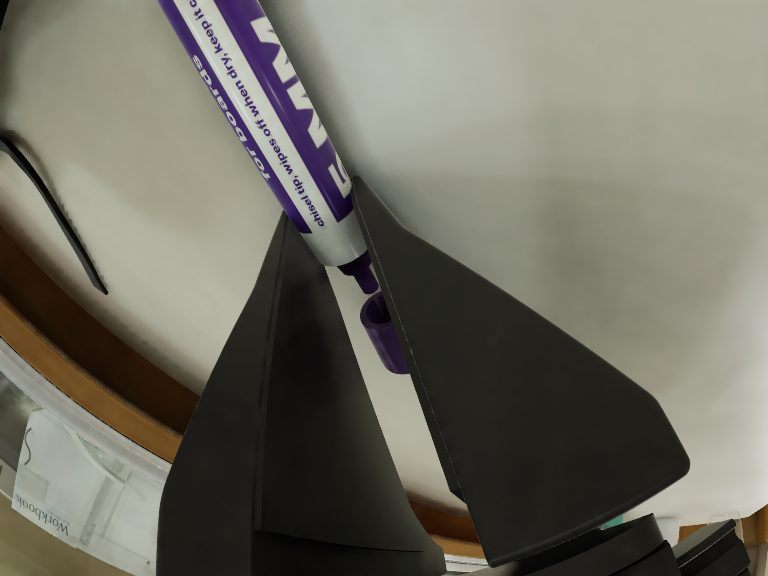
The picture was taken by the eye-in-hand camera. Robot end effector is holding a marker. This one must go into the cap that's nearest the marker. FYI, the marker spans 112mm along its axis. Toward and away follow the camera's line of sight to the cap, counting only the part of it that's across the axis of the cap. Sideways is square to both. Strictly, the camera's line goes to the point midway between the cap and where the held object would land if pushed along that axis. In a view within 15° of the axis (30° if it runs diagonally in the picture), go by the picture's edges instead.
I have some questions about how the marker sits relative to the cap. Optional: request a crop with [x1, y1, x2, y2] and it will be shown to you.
[290, 210, 430, 350]
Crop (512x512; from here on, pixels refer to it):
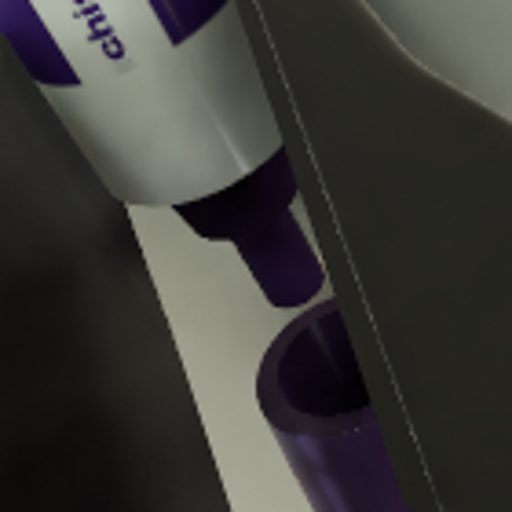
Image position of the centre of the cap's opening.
(342, 359)
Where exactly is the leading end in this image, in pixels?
(304, 300)
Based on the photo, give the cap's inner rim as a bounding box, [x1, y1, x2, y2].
[277, 306, 409, 416]
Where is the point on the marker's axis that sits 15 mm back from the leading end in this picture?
(226, 165)
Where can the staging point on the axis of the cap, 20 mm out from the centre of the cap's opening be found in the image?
(242, 177)
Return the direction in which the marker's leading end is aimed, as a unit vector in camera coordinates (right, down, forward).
[0.35, 0.64, 0.68]
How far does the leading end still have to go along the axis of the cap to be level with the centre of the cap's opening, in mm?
5 mm
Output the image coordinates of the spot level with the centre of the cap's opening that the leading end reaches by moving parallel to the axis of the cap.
(325, 337)
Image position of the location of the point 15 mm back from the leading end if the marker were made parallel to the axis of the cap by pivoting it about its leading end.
(228, 161)
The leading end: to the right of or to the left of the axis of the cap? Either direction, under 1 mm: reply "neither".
neither
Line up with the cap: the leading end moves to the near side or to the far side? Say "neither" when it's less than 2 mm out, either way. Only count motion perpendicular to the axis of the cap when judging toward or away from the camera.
near side
